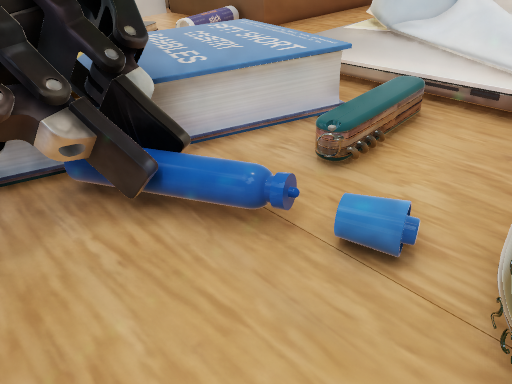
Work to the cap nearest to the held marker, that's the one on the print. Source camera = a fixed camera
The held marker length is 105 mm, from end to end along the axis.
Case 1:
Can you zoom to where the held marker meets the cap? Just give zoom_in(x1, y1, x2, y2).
zoom_in(160, 100, 390, 330)
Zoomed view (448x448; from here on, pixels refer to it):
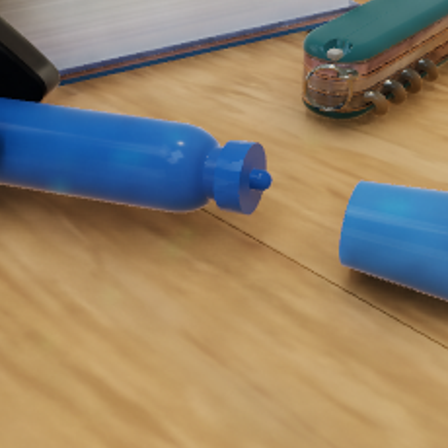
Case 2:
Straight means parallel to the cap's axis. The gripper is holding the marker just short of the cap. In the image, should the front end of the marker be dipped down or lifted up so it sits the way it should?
down
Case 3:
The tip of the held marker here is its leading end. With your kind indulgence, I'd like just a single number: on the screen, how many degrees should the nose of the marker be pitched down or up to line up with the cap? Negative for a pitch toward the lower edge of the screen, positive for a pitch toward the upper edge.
-3°
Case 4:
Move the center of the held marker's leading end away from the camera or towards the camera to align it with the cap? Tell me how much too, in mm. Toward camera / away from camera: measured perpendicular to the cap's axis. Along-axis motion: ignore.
Away, 5.7 mm
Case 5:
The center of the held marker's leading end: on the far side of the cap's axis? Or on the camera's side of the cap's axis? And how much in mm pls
Camera's side, 5.7 mm
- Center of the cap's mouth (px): (352, 223)
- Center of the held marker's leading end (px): (271, 181)
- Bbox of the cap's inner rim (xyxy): [339, 184, 363, 262]
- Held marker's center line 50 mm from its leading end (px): (39, 146)
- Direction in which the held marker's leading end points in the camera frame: [0.89, 0.14, -0.43]
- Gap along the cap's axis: 14.1 mm
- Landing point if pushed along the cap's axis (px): (350, 198)
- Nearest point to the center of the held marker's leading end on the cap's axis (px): (276, 205)
